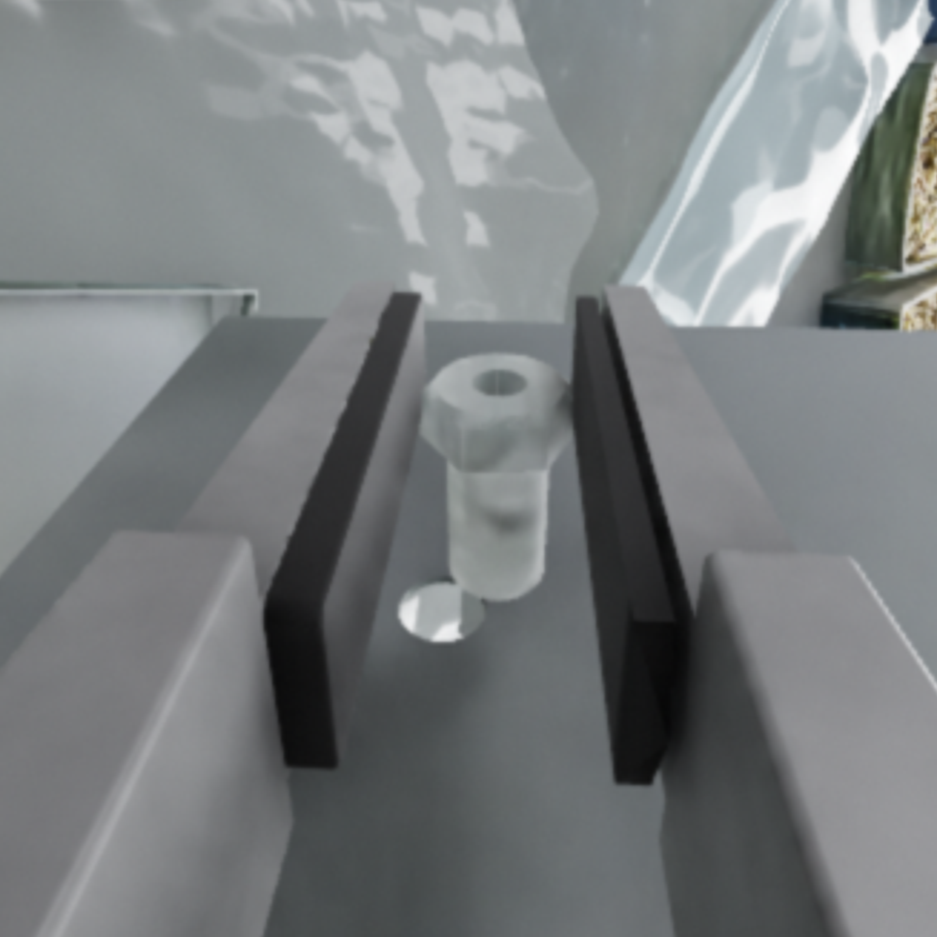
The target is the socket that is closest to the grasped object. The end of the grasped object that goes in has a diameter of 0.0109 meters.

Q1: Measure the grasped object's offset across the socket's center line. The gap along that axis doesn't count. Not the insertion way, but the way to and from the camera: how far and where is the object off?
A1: 6 mm too close to the camera

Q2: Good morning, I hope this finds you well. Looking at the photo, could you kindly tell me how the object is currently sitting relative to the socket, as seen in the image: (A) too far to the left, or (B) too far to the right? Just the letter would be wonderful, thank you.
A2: B

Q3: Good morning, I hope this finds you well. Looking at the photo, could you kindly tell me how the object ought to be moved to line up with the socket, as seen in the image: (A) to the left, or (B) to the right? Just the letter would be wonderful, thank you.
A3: A
